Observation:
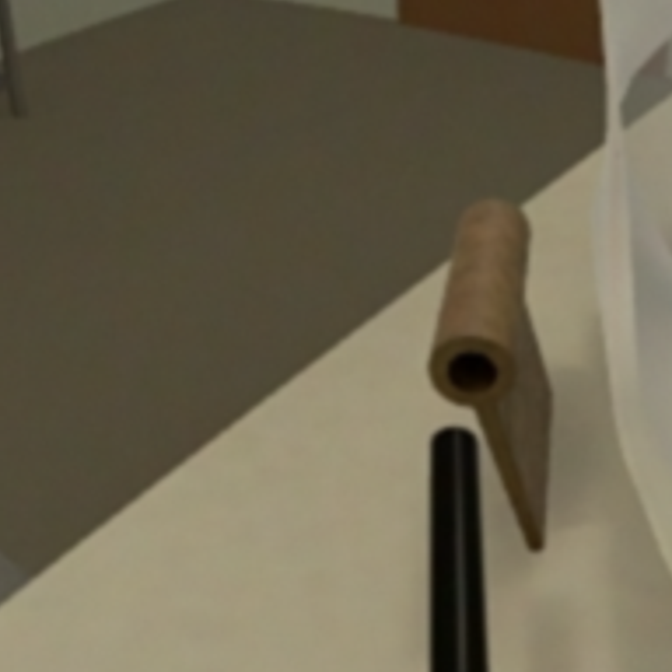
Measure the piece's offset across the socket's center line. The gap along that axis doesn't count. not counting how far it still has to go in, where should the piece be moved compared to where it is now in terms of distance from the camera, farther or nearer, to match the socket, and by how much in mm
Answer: farther, 1.4 mm
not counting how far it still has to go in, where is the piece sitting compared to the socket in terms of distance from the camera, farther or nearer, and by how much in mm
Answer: nearer, 1.4 mm
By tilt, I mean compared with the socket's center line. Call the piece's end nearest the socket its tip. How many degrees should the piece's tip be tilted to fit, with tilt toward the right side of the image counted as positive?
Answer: 8°
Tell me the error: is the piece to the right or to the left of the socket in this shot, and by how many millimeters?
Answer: To the left, 1.1 millimeters
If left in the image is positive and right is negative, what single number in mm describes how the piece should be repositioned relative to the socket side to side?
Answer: -1.1 mm
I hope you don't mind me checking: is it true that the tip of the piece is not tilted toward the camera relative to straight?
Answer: No
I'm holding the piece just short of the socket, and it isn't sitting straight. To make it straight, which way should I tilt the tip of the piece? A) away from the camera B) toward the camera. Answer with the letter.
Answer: A
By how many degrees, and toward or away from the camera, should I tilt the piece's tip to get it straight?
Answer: 4 degrees, away from the camera.
